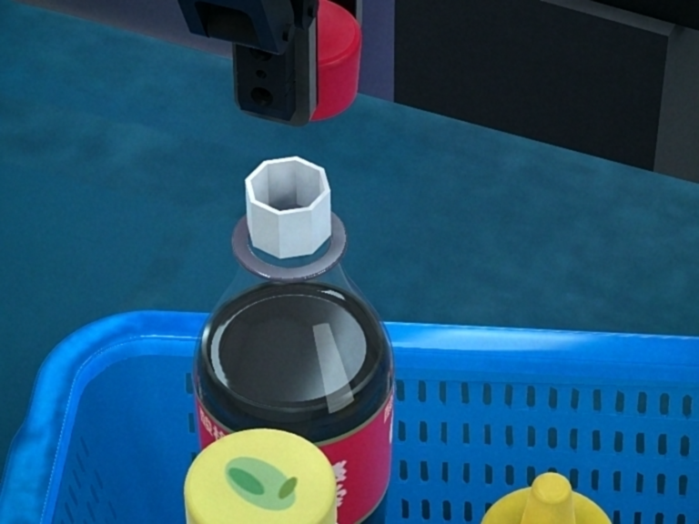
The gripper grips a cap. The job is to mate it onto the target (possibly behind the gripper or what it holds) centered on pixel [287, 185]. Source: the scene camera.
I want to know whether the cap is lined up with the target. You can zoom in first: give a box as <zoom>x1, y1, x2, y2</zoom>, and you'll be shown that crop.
<zoom>160, 0, 460, 300</zoom>
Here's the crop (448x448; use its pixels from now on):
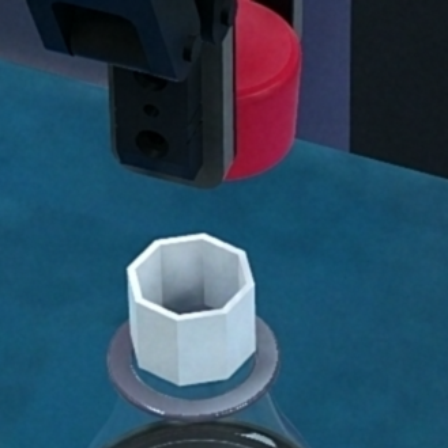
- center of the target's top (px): x=190, y=276
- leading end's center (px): x=214, y=125
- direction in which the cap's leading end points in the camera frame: [-0.06, 0.69, 0.72]
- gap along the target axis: 32 mm
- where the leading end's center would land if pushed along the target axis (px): x=218, y=252
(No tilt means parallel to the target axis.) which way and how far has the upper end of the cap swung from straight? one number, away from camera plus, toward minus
-1.5°
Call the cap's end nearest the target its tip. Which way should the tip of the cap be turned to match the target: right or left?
Right
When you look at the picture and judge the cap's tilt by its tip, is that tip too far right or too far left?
The tip is too far left.
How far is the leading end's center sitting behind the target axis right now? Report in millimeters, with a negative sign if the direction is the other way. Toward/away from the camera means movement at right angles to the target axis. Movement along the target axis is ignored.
7
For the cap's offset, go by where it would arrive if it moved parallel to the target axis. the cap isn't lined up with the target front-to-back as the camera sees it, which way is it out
back, away from the camera
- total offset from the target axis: 8 mm
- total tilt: 4.2 degrees
